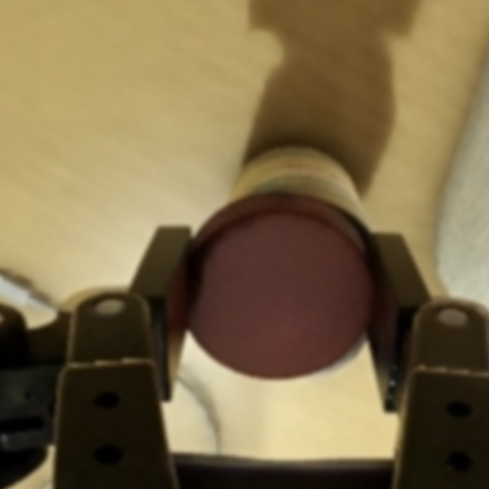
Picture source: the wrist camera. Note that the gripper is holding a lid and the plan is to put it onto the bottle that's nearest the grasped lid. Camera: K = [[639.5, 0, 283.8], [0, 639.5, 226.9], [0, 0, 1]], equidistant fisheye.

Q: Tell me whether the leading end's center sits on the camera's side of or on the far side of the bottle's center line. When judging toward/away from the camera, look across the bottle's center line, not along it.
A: Camera's side
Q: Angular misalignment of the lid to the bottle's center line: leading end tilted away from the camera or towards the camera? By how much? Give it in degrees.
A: Towards, 4°
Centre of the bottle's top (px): [303, 320]
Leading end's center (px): [276, 278]
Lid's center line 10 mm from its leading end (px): [276, 301]
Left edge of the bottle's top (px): [231, 324]
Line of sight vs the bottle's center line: 29°
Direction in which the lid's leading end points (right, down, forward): [-0.02, -0.41, 0.91]
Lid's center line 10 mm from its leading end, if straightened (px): [277, 299]
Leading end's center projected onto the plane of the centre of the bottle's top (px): [276, 261]
